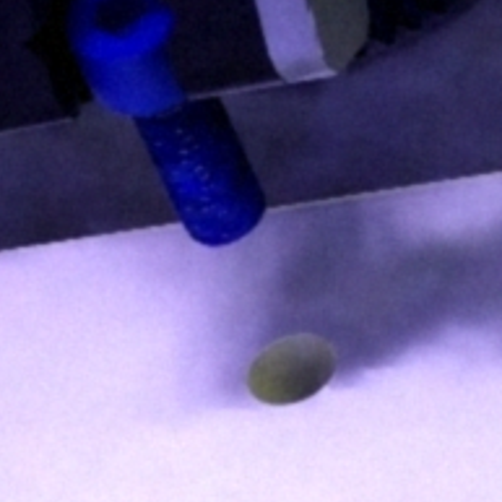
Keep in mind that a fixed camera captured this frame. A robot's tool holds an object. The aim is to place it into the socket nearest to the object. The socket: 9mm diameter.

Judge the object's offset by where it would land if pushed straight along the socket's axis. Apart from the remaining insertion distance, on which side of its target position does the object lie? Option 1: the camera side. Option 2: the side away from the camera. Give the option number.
1
